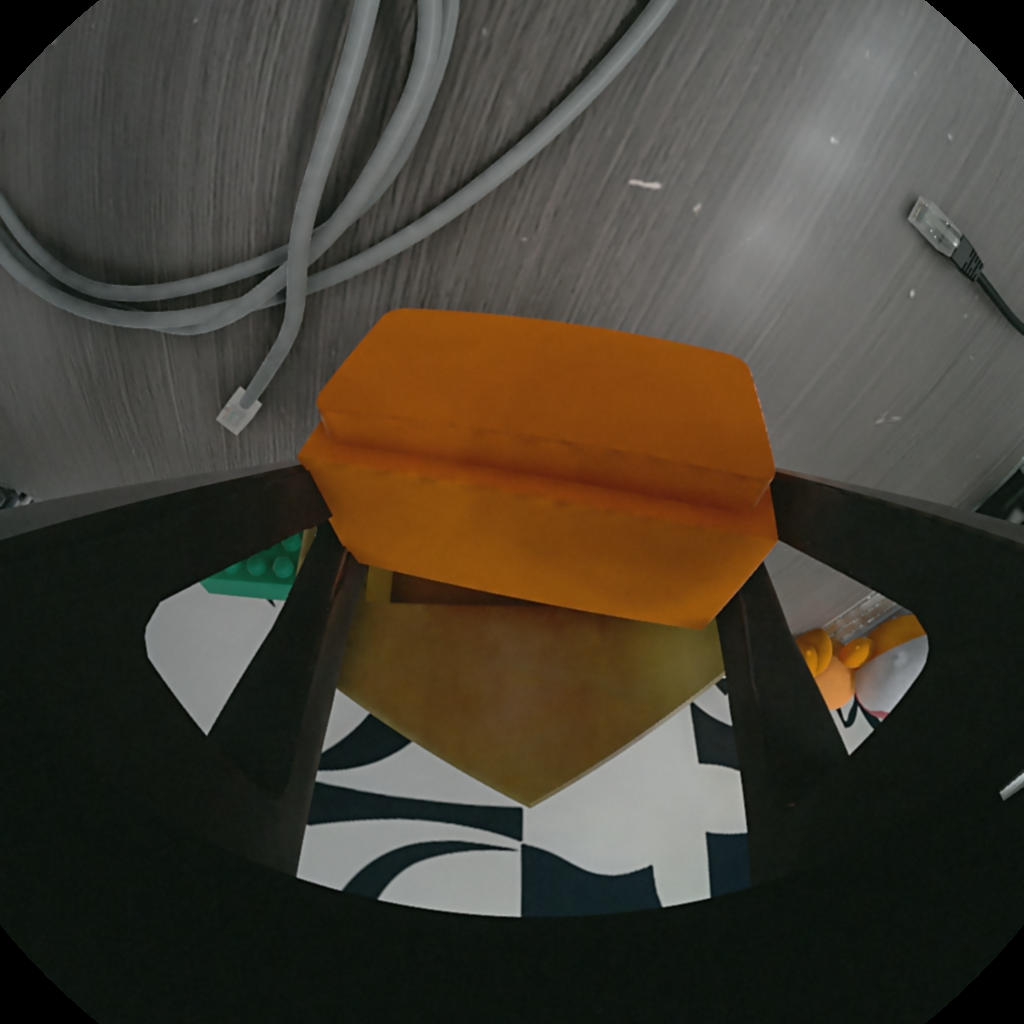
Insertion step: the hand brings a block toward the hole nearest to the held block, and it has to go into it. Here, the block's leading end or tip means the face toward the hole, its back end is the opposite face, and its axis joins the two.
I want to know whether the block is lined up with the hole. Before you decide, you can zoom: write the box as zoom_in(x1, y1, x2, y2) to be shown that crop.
zoom_in(260, 170, 790, 700)
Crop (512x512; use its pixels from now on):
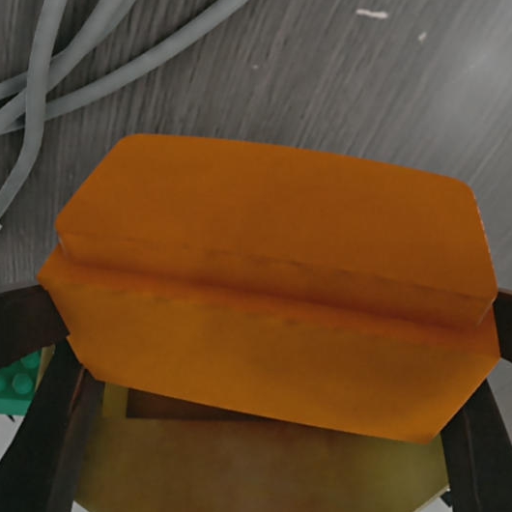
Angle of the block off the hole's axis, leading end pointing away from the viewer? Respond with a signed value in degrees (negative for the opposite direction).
-10
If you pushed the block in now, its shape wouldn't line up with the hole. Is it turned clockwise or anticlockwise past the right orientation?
It's turned clockwise past it.
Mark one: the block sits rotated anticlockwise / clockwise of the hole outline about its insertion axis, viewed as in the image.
clockwise
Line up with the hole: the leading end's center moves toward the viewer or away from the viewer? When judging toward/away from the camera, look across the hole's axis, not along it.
away
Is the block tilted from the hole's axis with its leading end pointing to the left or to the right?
right
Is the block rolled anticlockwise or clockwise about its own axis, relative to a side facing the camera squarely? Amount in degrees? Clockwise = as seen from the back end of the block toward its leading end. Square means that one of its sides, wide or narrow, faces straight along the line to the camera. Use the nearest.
clockwise, 7°
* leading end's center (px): (269, 338)
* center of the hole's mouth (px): (257, 342)
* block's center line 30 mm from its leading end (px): (279, 218)
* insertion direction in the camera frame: [-0.03, 0.45, 0.90]
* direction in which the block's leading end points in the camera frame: [0.00, 0.60, 0.80]
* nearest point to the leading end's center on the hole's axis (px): (260, 319)
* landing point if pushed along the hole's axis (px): (265, 360)
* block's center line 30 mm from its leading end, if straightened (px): (286, 245)
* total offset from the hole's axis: 4.6 mm
